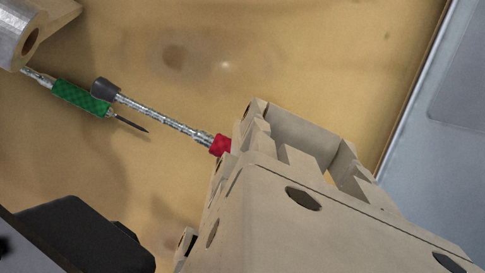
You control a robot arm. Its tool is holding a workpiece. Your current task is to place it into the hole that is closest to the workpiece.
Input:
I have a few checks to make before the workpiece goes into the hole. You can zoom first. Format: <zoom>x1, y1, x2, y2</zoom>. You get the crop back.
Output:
<zoom>0, 0, 200, 200</zoom>
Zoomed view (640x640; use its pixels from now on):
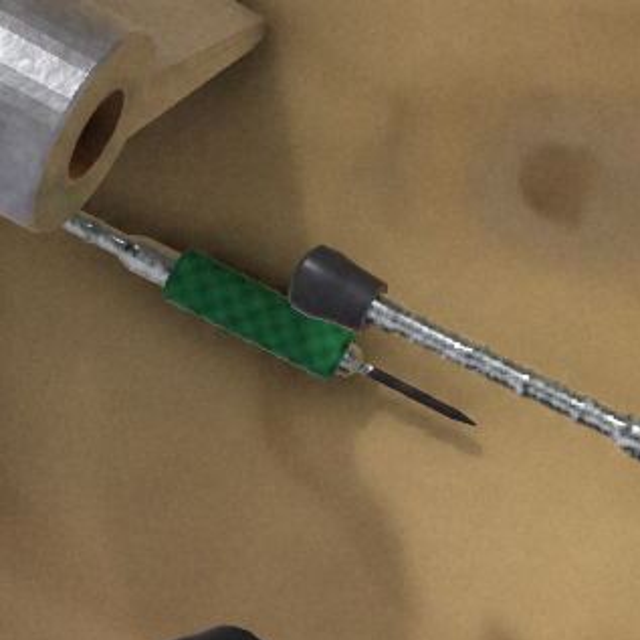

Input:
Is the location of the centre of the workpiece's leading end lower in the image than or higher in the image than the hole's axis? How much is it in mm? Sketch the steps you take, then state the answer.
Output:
Leading end at (303, 273), hole at (96, 134)
Gap along the axis ≈ 27.3 mm
Pushed straight in, it lands at (97, 165)
Its miss has a component of 26.7 px toward the bottom of the picture
Scale that way ≈ 8.23 px/mm
Offset = 26.7 / 8.23 = 3.2 mm
Answer: Lower, 3.2 mm

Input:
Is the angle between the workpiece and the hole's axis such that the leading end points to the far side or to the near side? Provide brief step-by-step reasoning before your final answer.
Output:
If it were straight, the workpiece would be seen about 85° from end-on
It's seen about 74° from end-on
Its tail end leans 85 - 74 = 11° to the near side, so its leading end points to the far side
Answer: Far side

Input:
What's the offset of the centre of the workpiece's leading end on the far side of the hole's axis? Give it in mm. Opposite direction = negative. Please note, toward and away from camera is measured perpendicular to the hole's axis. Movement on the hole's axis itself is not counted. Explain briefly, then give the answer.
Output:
Leading end at (303, 273), hole at (96, 134)
Gap along the axis ≈ 27.3 mm
Pushed straight in, it lands at (97, 165)
Its miss has a component of 15.7 px to the far side
Scale that way ≈ 2.21 px/mm
Offset = 15.7 / 2.21 = 7.1 mm
Answer: 7.1

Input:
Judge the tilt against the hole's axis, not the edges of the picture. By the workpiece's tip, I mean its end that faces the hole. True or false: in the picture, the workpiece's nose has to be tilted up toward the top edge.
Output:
True

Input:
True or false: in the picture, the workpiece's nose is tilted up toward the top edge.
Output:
False

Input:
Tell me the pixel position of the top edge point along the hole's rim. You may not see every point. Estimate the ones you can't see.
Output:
(122, 89)

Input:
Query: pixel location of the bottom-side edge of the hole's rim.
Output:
(71, 180)

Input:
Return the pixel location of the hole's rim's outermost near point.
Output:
(83, 127)

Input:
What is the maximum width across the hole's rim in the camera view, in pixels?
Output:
103 px

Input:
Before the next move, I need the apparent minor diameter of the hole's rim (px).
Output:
28 px

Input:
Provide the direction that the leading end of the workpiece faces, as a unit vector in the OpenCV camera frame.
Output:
[-0.90, -0.44, -0.06]
